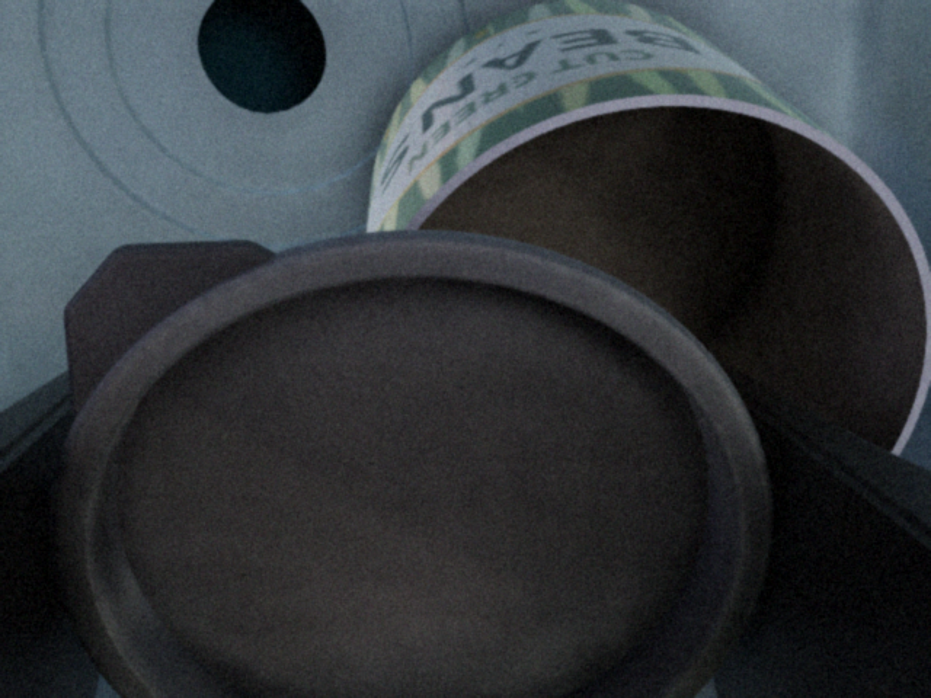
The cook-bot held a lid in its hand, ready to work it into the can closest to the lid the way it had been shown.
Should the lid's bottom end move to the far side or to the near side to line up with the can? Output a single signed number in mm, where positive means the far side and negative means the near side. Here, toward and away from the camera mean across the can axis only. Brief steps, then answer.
Leading end at x=417, y=509, can at x=644, y=385
Gap along the axis ≈ 10.1 mm
Pushed straight in, it lands at x=416, y=453
Its miss has a component of 23.3 px to the far side
Scale that way ≈ 7.97 px/mm
Offset = 23.3 / 7.97 = 2.9 mm
So: -2.9
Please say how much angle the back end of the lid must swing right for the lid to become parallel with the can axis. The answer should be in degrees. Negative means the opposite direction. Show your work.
Leading end at x=417, y=509
10 mm back along its center line: x=418, y=576
If it were straight, that would be at x=417, y=574
The difference has a component of 0.2 px left
At about 10.93 px/mm, that's 0.2 / 10.93 = 0.0 mm
Its back end leans asin(0.0 / 10) = 0° that way
So: 0
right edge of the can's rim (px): x=927, y=330
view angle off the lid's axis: 37°
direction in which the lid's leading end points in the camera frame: [-0.05, -0.48, 0.88]
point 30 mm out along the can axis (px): x=720, y=568
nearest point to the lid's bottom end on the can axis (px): x=665, y=436
